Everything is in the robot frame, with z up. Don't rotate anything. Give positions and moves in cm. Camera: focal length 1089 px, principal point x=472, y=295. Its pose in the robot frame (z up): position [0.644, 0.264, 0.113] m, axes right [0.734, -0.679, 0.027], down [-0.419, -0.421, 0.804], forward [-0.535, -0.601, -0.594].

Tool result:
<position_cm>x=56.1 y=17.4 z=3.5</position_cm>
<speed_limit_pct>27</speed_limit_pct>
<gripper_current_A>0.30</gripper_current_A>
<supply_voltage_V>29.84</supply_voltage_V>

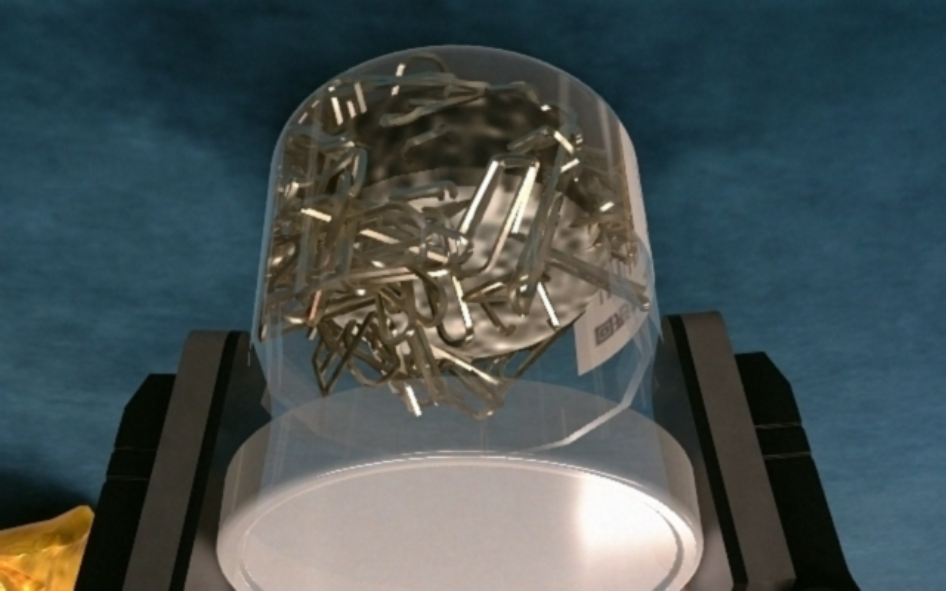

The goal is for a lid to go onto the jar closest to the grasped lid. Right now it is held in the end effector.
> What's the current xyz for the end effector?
x=56.1 y=17.4 z=3.5
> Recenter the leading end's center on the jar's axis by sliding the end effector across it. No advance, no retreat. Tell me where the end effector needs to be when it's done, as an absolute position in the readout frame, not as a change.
x=56.3 y=17.6 z=3.5
